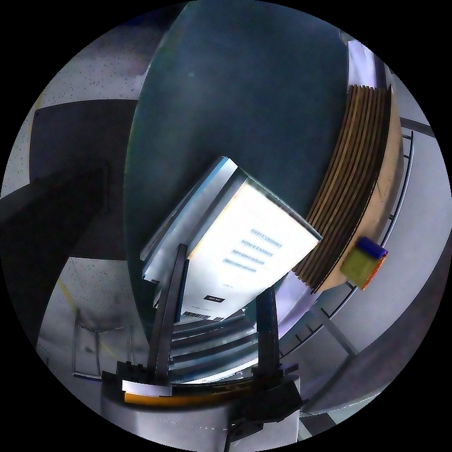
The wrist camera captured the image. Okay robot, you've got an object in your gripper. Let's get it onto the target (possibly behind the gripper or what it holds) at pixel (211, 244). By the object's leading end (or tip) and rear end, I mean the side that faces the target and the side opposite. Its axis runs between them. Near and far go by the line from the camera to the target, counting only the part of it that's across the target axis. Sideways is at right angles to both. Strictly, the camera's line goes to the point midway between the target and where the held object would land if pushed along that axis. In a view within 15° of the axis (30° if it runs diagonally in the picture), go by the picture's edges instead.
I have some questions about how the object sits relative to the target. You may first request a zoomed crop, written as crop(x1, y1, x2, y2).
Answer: crop(90, 130, 340, 380)
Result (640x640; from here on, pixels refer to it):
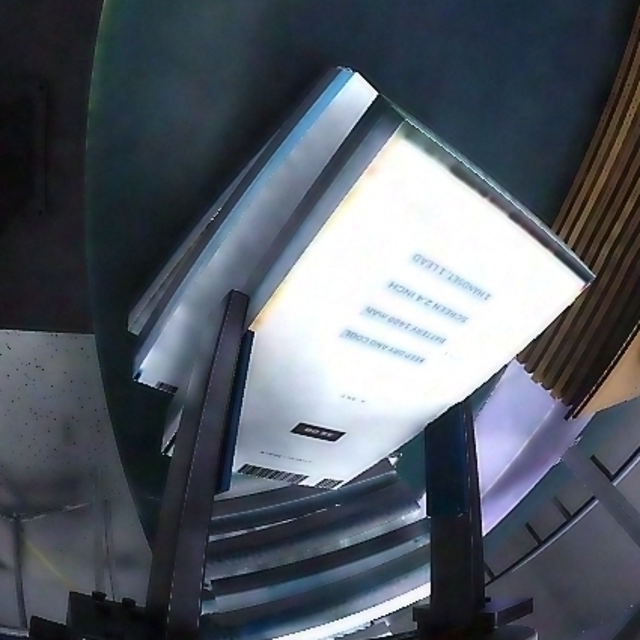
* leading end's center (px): (345, 338)
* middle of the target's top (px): (310, 291)
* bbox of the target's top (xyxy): [131, 70, 482, 426]
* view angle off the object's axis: 48°
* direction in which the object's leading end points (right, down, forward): [-0.15, -0.56, 0.82]
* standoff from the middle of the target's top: 28 mm
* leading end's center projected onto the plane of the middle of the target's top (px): (320, 296)
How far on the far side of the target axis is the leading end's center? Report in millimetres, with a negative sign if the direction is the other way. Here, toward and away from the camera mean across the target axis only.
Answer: 5
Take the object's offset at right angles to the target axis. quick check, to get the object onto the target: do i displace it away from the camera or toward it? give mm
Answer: toward the camera, 5 mm
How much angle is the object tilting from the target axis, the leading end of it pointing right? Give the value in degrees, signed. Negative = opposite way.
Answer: 14
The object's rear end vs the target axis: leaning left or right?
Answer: left
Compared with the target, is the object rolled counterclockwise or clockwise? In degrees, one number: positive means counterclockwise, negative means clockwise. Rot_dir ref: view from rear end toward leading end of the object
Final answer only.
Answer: 8
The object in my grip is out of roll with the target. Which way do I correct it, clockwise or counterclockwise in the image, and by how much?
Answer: Clockwise, by 8°.
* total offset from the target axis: 6 mm
